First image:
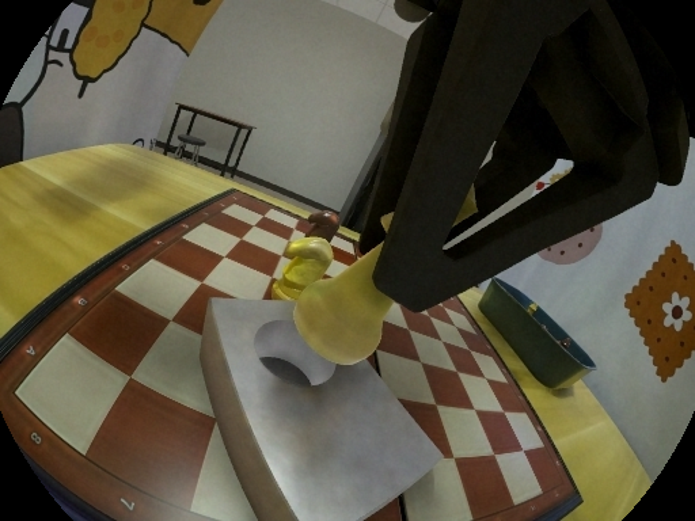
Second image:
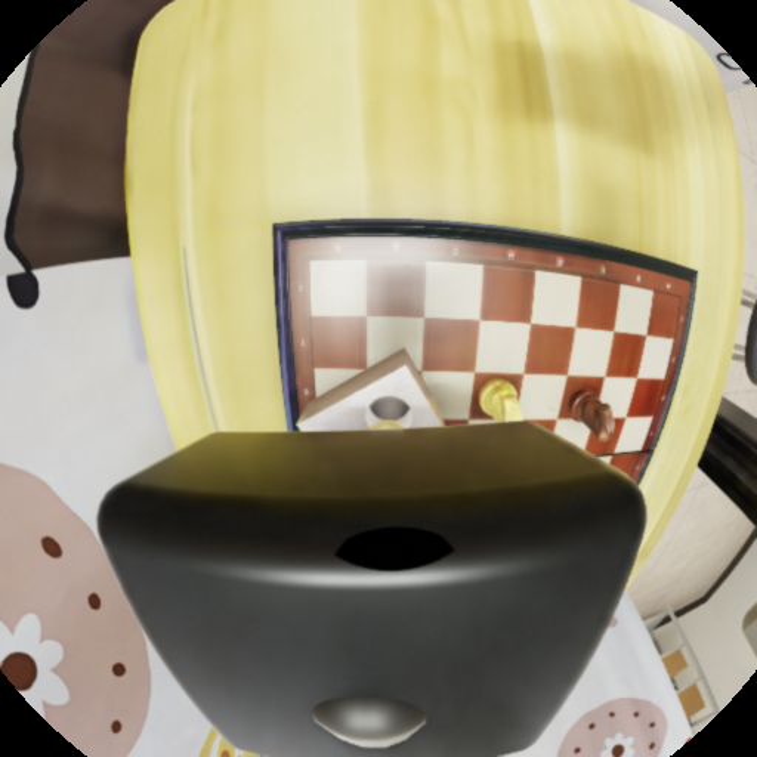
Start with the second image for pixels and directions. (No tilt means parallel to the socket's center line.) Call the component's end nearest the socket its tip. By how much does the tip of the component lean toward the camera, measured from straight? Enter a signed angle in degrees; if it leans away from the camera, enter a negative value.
12°
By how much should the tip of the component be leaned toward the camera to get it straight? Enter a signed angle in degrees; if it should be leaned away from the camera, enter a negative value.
-12°
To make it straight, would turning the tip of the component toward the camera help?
No
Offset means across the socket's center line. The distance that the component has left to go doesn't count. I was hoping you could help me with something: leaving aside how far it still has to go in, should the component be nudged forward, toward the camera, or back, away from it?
forward
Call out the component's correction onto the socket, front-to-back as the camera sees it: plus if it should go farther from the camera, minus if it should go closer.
-6.0 mm
